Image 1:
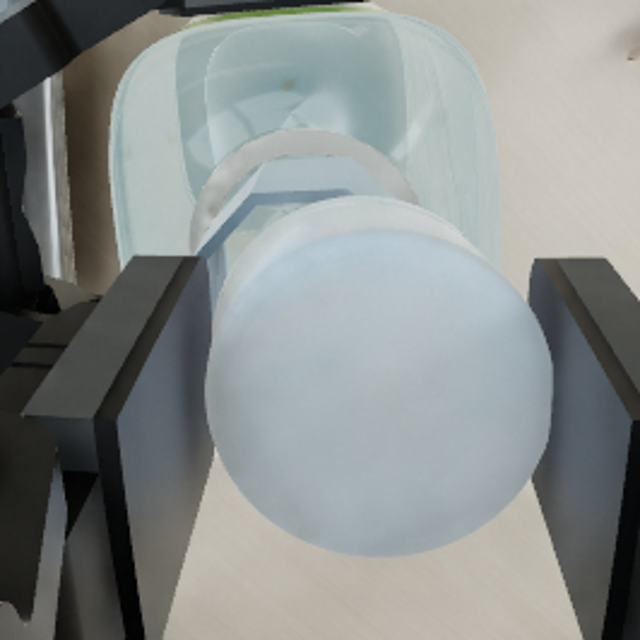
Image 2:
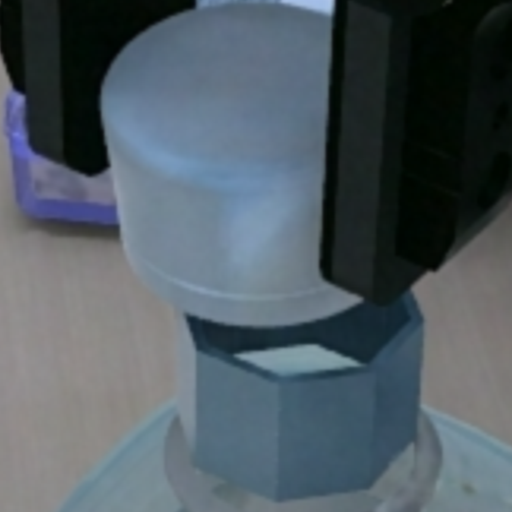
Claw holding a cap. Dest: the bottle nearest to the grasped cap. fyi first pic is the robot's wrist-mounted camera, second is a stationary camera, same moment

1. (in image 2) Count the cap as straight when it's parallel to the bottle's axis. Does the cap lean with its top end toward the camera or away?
toward
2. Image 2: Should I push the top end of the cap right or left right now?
Right
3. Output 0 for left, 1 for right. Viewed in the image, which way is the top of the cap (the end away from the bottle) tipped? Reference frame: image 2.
0
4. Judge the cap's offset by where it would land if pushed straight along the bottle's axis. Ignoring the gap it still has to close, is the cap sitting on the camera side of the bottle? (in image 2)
No
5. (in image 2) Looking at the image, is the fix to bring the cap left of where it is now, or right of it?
The fix is to bring it right.
